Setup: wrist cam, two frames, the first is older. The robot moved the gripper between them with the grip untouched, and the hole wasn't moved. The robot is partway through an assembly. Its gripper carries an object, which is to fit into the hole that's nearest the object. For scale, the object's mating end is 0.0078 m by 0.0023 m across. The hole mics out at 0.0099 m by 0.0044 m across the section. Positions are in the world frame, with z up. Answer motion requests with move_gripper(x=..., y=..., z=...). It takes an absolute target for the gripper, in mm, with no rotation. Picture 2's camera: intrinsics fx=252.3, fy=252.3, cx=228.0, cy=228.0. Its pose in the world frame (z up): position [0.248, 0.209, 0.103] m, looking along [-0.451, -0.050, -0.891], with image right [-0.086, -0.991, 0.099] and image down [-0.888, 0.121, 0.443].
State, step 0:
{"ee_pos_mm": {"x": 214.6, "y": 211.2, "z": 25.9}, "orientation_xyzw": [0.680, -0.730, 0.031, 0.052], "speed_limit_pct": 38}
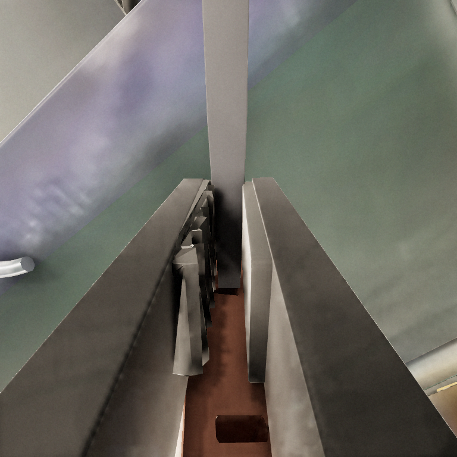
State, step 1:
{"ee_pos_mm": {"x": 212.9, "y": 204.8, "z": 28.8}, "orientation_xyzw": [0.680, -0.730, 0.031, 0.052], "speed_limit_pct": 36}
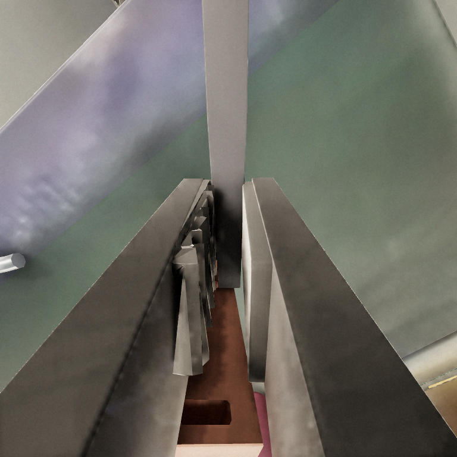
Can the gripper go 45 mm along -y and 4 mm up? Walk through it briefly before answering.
Now at {"x": 212.9, "y": 204.8, "z": 28.8}
Move by {"x": 0.0, "y": -45.0, "z": 4.0}
x: 212.9 + 0.0 = 212.9
y: 204.8 - 45.0 = 159.8
z: 28.8 + 4.0 = 32.8
Answer: move_gripper(x=212.9, y=159.8, z=32.8)
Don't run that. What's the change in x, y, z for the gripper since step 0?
{"x": -1.7, "y": -6.4, "z": 2.9}
